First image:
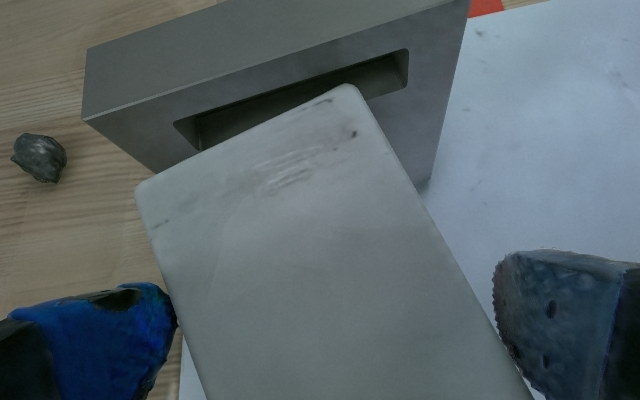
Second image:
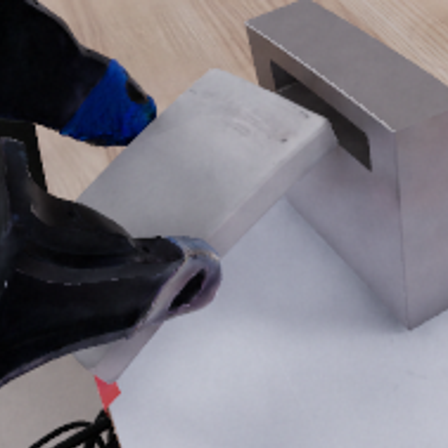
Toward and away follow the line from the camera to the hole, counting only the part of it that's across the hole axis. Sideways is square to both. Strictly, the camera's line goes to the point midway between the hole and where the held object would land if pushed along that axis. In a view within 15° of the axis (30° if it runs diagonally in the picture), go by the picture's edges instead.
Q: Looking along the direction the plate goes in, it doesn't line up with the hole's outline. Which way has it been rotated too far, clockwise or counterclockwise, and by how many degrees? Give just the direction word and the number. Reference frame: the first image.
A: clockwise 3

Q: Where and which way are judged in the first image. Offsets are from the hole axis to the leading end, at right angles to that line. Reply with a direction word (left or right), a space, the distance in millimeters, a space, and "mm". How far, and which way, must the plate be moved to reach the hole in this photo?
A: right 14.0 mm

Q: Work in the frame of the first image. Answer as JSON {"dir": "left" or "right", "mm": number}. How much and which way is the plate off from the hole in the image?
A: {"dir": "left", "mm": 14.0}

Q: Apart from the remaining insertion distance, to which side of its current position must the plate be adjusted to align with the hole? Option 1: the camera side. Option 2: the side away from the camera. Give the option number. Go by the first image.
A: 1

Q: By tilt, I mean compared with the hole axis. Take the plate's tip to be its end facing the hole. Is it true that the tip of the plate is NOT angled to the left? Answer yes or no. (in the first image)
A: no

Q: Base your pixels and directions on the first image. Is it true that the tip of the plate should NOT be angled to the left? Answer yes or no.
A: yes

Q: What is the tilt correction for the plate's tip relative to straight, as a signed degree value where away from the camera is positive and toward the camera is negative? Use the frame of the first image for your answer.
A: +10°

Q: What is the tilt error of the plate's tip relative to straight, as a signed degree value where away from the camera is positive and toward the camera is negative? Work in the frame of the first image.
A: -10°
